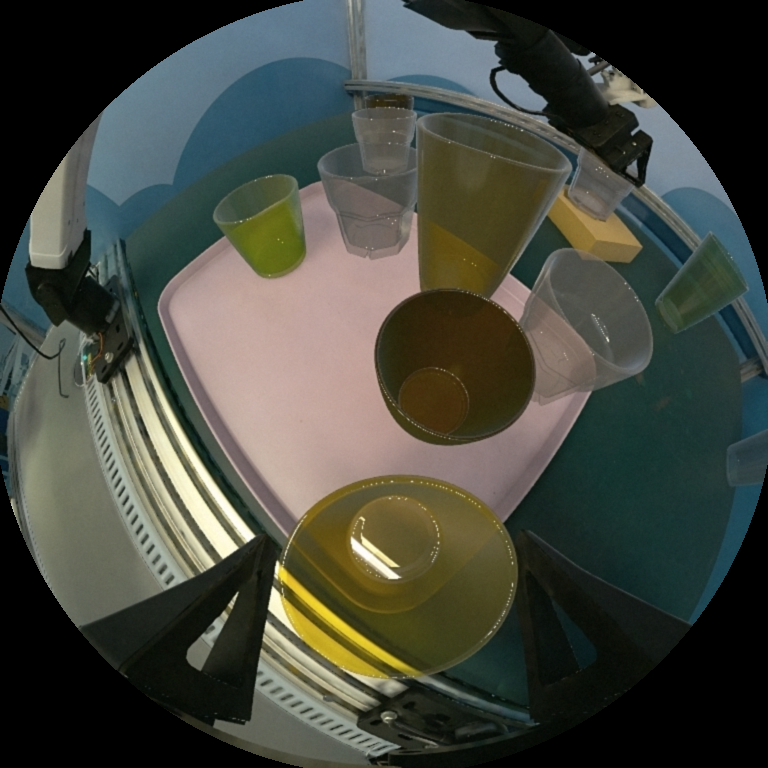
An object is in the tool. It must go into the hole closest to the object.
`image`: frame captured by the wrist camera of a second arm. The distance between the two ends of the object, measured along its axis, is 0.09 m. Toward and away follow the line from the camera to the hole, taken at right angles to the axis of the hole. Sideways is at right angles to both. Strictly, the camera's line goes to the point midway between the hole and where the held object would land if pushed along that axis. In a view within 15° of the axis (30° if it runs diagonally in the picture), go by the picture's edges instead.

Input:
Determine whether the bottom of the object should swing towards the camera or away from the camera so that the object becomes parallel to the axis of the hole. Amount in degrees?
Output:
1 degree away

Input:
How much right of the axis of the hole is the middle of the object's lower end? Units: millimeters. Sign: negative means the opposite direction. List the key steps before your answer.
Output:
Bottom at [587, 205], hole at [585, 204]
Gap along the axis ≈ 2.6 mm
Pushed straight in, it lands at [586, 206]
Its miss has a component of 1.8 px right
Scale that way ≈ 0.73 px/mm
Offset = 1.8 / 0.73 = 2.5 mm
Answer: +2.5
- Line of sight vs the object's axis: 71 degrees
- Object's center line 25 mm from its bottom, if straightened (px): [594, 191]
